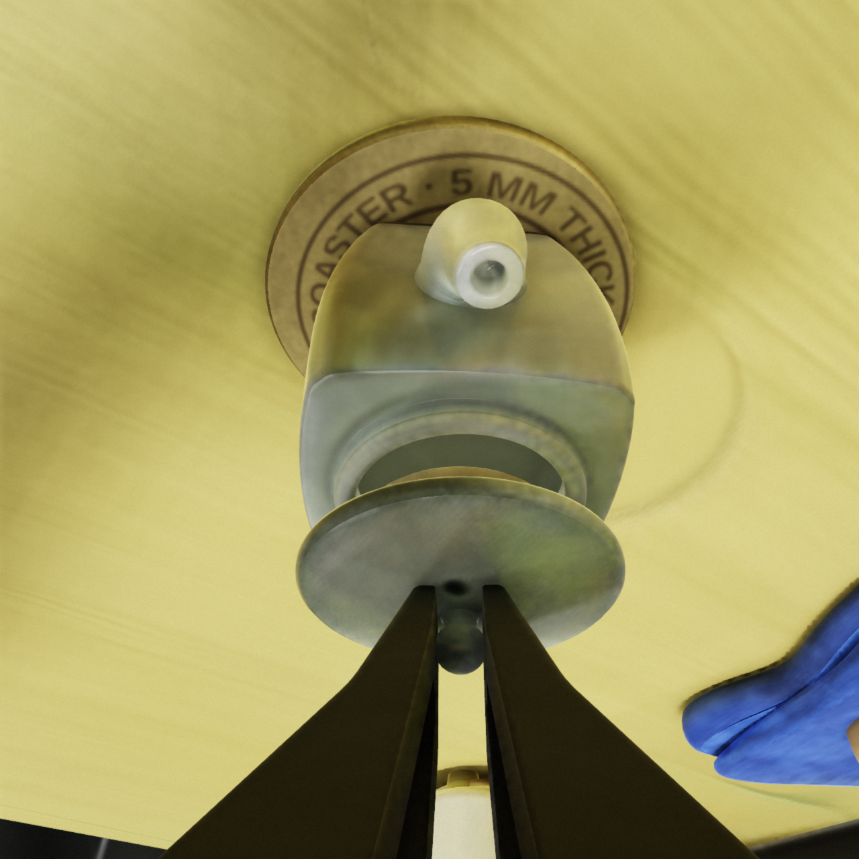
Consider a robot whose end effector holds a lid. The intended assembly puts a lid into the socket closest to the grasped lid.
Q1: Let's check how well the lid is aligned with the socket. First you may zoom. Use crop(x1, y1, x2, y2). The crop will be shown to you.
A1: crop(260, 330, 730, 800)
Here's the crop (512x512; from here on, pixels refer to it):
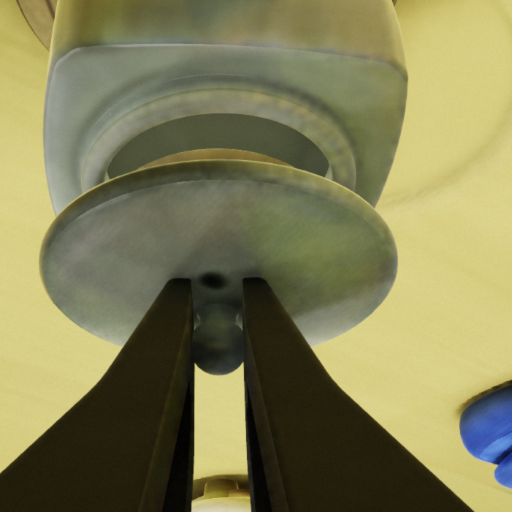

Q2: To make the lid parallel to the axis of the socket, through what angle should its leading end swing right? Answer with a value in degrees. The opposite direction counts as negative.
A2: 0

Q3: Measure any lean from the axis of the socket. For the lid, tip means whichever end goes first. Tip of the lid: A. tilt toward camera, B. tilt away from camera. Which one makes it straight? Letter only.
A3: B

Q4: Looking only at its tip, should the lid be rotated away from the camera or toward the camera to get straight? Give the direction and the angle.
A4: Away from the camera, 2°

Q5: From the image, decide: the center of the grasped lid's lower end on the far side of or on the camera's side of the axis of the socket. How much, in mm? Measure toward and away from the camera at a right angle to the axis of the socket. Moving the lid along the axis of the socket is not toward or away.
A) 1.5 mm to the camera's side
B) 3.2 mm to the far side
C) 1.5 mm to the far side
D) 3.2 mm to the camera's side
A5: D

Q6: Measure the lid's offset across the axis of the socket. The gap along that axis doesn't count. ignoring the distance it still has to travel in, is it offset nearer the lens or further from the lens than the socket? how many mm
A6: nearer the lens, 3.2 mm
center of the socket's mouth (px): (218, 197)
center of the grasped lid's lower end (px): (215, 216)
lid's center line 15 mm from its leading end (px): (217, 298)
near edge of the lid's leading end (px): (213, 146)
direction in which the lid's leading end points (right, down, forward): [0.01, -0.73, 0.68]
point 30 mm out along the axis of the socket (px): (223, 357)
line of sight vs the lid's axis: 55 degrees

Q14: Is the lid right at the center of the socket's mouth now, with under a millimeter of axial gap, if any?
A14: no
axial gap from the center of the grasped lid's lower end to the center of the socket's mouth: 6.7 mm
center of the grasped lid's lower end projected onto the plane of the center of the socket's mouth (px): (215, 185)
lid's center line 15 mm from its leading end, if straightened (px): (218, 296)
